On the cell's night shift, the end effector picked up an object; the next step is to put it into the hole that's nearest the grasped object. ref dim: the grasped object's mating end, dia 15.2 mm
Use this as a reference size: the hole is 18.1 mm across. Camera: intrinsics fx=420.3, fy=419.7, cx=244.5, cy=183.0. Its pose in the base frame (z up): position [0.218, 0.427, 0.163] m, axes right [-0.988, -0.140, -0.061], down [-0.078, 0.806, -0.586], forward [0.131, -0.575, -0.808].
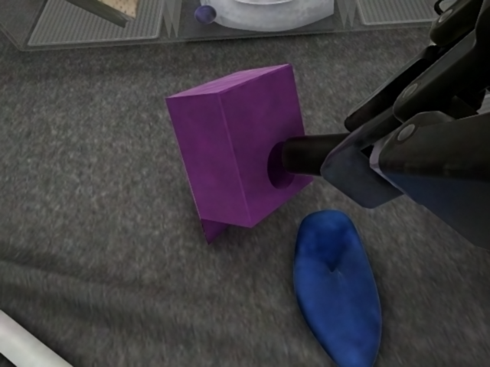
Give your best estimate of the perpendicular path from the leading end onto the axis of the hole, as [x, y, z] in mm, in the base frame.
[1.3, 4.5, -1.0]
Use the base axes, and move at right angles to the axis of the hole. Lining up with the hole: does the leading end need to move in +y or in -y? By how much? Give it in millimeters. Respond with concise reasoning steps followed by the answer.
Move down in the image ≈ 4.0 mm, along [-0.03, 0.78, -0.63]
Move away from the camera ≈ -2.5 mm, along [-0.56, -0.53, -0.63]
y: 4.0 × 0.78 + -2.5 × -0.53 = 4.4 mm
So: +y, 4.4 mm
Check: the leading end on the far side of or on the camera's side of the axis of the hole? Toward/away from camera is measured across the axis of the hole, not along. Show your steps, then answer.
Leading end at [291, 155], hole at [282, 165]
Gap along the axis ≈ 2.3 mm
Pushed straight in, it lands at [286, 155]
Its miss has a component of 4.0 px away from the camera
Scale that way ≈ 1.6 px/mm
Offset = 4.0 / 1.6 = 2.5 mm
So: Far side
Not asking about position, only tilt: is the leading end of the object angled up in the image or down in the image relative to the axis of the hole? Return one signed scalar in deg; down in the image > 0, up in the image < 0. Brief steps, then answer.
Leading end at [291, 155]
10 mm back along its center line: [315, 155]
If it were straight, that would be at [314, 155]
The difference has a component of 0.6 px up in the image
At about 2.8 px/mm, that's 0.6 / 2.8 = 0.2 mm
Its rear end leans asin(0.2 / 10) = 1° that way, so its leading end points down in the image
So: 1
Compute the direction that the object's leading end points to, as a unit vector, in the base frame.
[0.86, -0.29, -0.43]
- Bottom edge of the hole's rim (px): [281, 189]
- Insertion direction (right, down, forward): [-0.74, -0.07, 0.67]
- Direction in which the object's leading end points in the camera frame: [-0.78, -0.05, 0.62]
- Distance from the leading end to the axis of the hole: 4.7 mm
